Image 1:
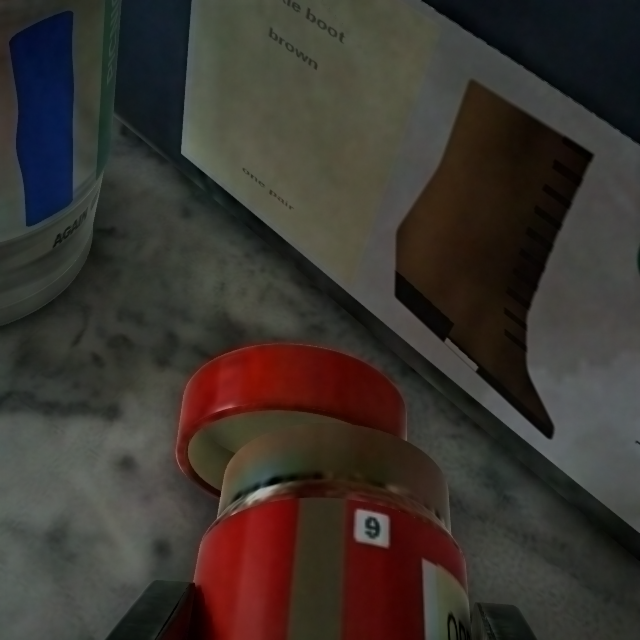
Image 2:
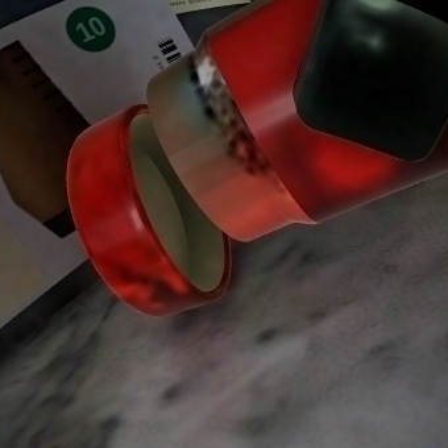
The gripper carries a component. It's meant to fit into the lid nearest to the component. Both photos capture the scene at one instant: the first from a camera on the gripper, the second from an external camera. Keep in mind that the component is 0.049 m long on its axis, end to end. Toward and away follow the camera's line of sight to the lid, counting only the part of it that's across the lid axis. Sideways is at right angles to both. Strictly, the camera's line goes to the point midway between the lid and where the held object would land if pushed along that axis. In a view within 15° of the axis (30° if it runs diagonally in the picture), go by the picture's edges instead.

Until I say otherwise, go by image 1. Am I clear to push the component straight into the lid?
No. Swing the component's rear end 7° away from the camera, pivoting on its leading end. Move the component 9 mm left and 4 mm away from the camera. Then push it straight in.
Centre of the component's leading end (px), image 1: x=335, y=493
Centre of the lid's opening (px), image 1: x=290, y=467
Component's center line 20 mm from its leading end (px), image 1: x=329, y=599
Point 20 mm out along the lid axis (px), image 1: x=282, y=571
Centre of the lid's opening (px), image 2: x=186, y=198
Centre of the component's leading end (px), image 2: x=209, y=154
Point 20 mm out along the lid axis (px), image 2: x=277, y=164
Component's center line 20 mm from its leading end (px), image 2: x=292, y=110
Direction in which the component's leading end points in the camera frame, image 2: [-0.77, 0.29, 0.57]
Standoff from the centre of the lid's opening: 6 mm
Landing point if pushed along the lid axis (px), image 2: x=183, y=165
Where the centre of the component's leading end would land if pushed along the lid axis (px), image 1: x=336, y=461
